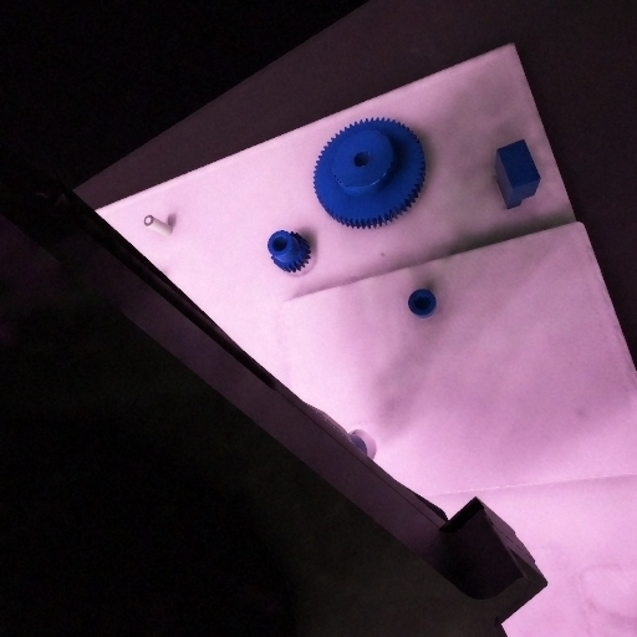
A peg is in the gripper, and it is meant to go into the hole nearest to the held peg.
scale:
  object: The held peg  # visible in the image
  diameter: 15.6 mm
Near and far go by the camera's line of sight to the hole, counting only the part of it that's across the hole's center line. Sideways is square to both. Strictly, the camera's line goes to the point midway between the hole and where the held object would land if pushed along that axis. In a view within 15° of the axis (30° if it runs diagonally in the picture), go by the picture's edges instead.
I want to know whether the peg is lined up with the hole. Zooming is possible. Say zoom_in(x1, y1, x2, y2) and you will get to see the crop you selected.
zoom_in(300, 390, 430, 520)
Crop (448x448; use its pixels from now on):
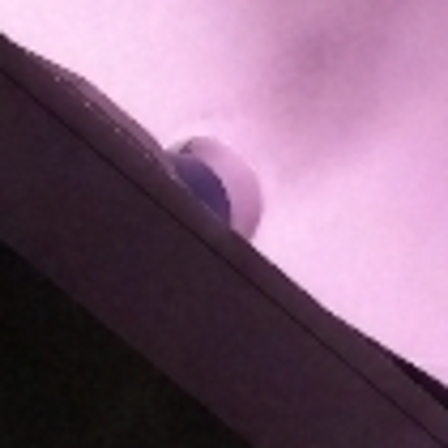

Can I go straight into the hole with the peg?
No. Tilt the peg's rear end 11.5 degrees down in the image and 4.3 degrees closer to the camera, pivoting on its leading end. Move the peg 3 mm farther from the camera. Then guide it straight in.

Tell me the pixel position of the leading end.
(173, 218)

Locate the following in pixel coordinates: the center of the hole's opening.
(202, 198)

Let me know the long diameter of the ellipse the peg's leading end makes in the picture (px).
136

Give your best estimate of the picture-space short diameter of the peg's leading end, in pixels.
117

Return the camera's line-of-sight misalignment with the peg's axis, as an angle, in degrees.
24.0

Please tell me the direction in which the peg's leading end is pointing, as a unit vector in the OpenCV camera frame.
[0.47, 0.29, 0.83]

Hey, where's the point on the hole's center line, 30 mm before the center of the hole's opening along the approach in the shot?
(143, 231)

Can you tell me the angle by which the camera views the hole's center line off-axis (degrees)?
15.6

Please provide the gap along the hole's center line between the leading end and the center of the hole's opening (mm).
27

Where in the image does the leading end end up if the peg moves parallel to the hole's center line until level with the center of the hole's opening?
(223, 190)

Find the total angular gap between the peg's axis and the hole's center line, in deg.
12.3
